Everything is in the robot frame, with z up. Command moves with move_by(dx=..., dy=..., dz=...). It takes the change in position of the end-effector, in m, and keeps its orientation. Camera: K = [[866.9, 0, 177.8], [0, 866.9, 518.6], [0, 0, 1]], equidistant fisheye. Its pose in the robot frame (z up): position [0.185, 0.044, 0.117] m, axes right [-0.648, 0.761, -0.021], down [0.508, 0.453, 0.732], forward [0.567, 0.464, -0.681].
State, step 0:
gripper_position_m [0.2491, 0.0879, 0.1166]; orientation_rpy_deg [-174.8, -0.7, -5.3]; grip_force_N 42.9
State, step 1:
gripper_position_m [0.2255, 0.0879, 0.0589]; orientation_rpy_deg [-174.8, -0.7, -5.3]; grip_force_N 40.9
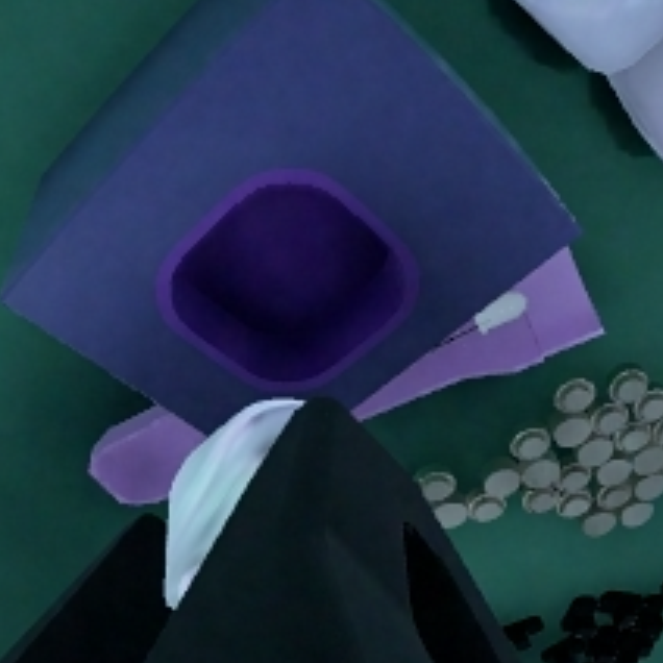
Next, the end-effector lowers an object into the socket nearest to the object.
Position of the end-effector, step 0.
[0.2491, 0.0879, 0.1166]

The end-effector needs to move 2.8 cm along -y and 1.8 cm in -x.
move_by(dx=-0.0180, dy=-0.0280, dz=0.0000)

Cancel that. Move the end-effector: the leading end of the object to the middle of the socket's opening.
move_by(dx=-0.0089, dy=-0.0055, dz=-0.0175)
